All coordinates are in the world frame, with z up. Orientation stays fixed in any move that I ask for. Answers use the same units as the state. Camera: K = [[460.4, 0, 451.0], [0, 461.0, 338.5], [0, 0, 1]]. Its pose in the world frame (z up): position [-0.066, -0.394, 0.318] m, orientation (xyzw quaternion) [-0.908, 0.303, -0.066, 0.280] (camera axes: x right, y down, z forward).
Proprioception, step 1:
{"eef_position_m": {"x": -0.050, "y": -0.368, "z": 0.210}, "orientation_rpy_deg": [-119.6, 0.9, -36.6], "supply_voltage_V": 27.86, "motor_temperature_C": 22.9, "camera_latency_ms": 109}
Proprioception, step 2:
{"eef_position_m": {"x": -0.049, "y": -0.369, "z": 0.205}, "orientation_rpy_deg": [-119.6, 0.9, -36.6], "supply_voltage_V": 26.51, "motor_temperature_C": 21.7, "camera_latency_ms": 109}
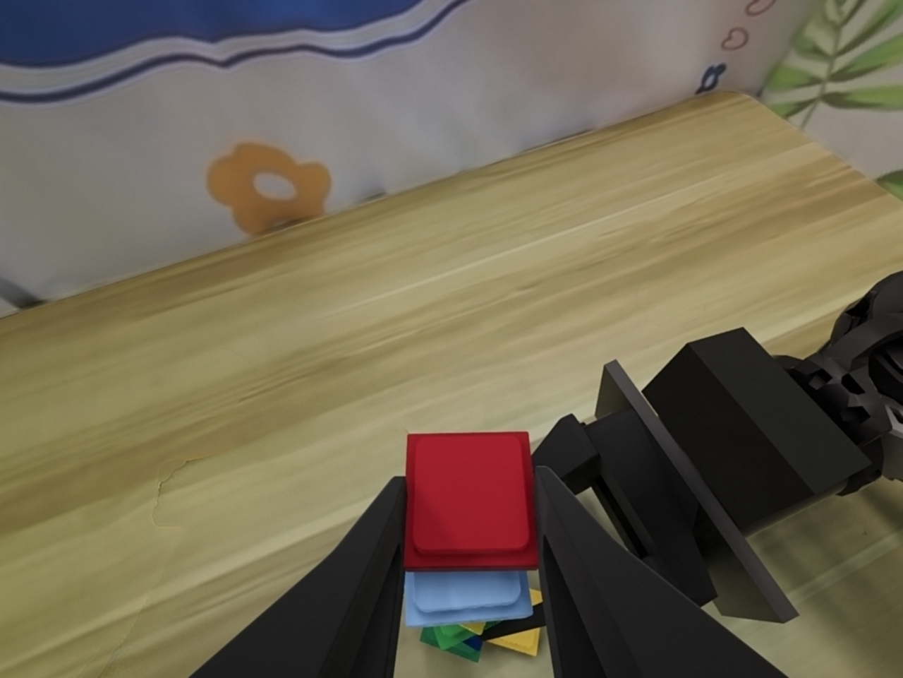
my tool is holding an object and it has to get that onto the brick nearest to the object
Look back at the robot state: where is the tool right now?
{"x": -0.049, "y": -0.369, "z": 0.205}
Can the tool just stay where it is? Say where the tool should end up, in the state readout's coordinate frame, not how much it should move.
{"x": -0.049, "y": -0.369, "z": 0.205}
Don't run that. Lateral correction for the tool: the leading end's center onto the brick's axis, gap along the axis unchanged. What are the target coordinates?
{"x": -0.056, "y": -0.376, "z": 0.205}
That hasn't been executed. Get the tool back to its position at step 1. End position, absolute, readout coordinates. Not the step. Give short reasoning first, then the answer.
Now at {"x": -0.049, "y": -0.369, "z": 0.205}
Move by {"x": -0.001, "y": 0.001, "z": 0.005}
x: -0.049 - 0.001 = -0.050
y: -0.369 + 0.001 = -0.368
z: 0.205 + 0.005 = 0.210
Answer: {"x": -0.050, "y": -0.368, "z": 0.210}
